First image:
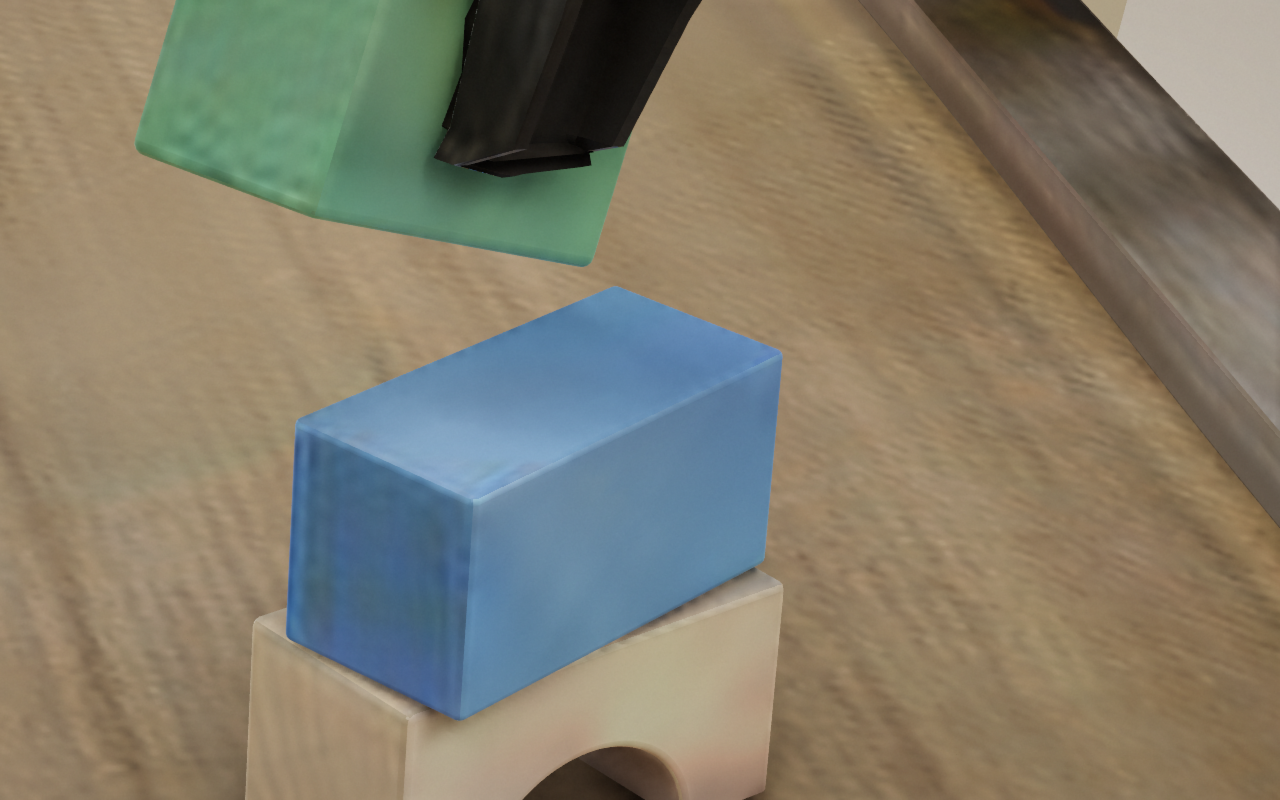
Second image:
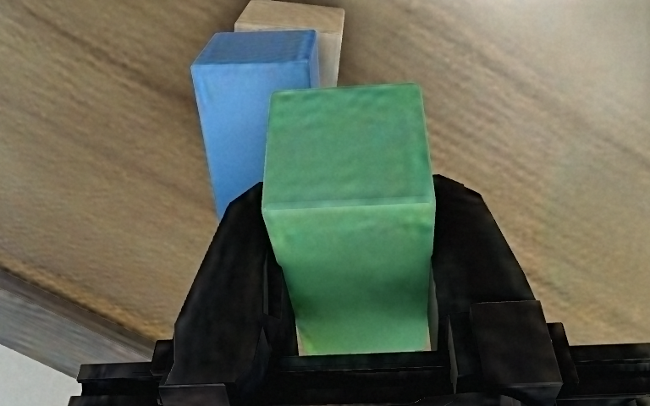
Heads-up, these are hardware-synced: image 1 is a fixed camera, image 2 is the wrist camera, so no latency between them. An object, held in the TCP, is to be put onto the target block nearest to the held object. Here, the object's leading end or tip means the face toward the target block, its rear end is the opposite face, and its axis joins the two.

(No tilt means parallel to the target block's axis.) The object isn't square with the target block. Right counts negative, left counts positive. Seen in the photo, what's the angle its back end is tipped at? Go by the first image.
-13°

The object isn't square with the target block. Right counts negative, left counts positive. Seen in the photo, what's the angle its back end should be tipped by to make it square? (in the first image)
13°

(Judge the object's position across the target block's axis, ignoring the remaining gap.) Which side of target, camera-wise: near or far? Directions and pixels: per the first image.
Far.

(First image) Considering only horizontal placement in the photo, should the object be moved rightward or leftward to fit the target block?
It should be moved rightward.

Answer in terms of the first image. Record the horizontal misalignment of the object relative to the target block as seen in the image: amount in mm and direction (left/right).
22.2 mm left

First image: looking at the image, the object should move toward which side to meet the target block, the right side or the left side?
the right side

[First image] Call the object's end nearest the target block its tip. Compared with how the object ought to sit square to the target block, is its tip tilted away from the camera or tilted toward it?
Toward it

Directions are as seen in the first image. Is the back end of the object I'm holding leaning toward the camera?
No.

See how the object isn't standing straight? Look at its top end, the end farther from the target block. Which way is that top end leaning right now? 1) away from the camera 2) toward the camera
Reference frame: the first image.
1
